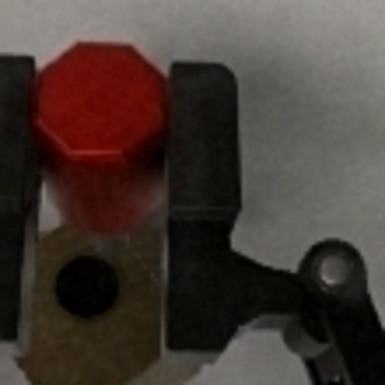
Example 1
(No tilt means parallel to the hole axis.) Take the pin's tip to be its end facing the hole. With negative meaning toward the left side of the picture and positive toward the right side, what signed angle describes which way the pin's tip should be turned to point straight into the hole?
+3°

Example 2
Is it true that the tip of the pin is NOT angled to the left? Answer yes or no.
no

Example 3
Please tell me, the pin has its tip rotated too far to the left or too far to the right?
Too far to the left.

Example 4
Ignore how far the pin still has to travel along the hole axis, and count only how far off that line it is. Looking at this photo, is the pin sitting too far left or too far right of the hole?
It's sitting too far right.

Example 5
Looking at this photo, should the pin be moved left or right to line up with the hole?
It should be moved left.

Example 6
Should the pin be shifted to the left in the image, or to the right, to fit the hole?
It should be shifted to the left.

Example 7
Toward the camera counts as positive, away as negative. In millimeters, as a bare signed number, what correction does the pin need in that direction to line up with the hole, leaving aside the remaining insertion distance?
2

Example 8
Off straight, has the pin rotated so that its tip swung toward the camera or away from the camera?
Away from the camera
